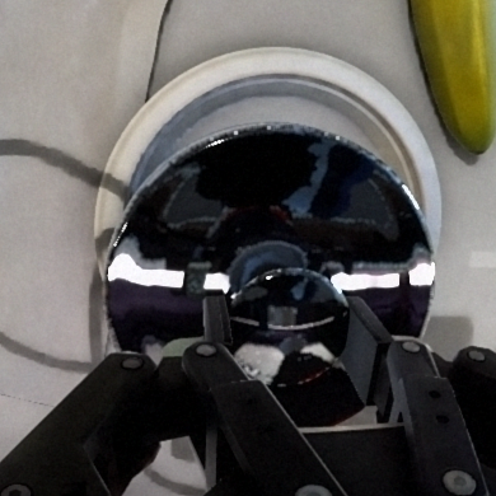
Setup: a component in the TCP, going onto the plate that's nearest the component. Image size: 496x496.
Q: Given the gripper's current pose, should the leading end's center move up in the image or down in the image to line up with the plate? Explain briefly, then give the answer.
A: Leading end at [270, 286], plate at [285, 234]
Gap along the axis ≈ 6.1 mm
Pushed straight on, it lands at [267, 281]
Its miss has a component of 46.3 px down in the image
Scale that way ≈ 2.34 px/mm
Offset = 46.3 / 2.34 = 19.8 mm
Final answer: Up

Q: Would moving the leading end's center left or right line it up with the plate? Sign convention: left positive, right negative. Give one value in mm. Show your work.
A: Leading end at [270, 286], plate at [285, 234]
Gap along the axis ≈ 6.1 mm
Pushed straight on, it lands at [267, 281]
Its miss has a component of 16.4 px left
Scale that way ≈ 2.36 px/mm
Offset = 16.4 / 2.36 = 6.9 mm
Final answer: -6.9

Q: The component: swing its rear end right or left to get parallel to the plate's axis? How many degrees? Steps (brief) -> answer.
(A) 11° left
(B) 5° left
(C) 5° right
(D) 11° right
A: Leading end at [270, 286]
30 mm back along its center line: [282, 316]
If it were straight, that would be at [289, 315]
The difference has a component of 7.0 px left
At about 2.77 px/mm, that's 7.0 / 2.77 = 2.5 mm
Its rear end leans asin(2.5 / 30) = 5° that way, so its leading end points right
Final answer: C

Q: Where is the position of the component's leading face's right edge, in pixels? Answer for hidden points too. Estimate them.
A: [417, 286]

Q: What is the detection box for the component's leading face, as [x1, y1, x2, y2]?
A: [109, 123, 419, 418]
